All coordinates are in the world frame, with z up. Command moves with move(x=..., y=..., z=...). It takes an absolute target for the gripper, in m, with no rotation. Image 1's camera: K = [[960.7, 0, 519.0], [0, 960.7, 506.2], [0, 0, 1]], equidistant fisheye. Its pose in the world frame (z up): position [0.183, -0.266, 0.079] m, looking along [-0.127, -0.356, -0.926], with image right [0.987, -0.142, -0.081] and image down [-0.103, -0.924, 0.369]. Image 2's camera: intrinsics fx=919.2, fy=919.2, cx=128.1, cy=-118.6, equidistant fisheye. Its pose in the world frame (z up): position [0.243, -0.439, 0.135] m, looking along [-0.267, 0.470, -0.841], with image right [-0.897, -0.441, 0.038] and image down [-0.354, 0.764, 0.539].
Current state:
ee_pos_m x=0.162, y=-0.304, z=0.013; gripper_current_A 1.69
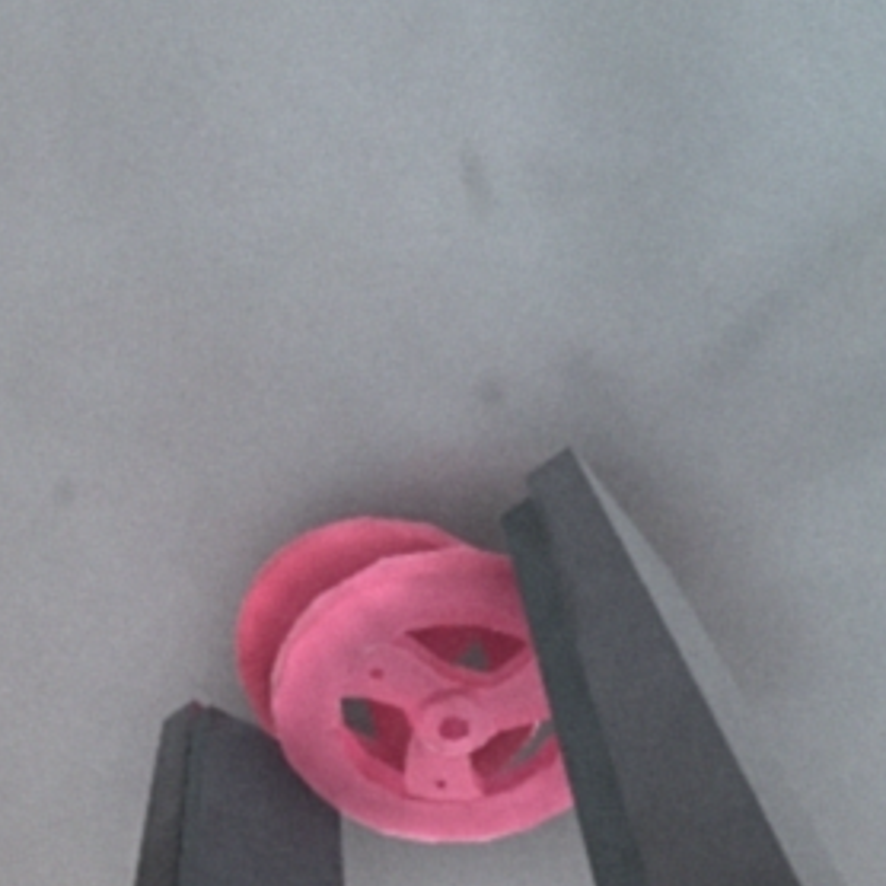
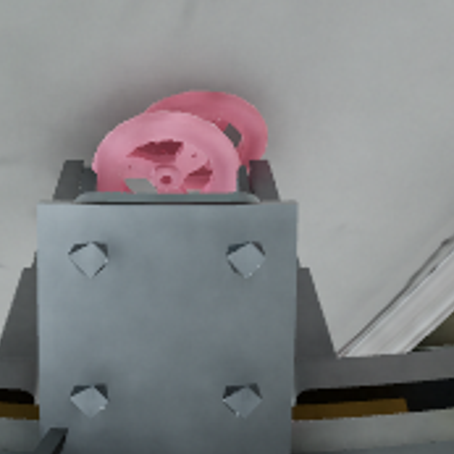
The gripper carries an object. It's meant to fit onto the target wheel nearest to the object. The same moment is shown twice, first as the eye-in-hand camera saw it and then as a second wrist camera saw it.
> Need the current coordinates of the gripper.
x=0.162, y=-0.304, z=0.013
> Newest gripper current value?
1.69 A
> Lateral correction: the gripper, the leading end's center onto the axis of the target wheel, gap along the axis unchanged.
move(x=0.154, y=-0.306, z=0.013)
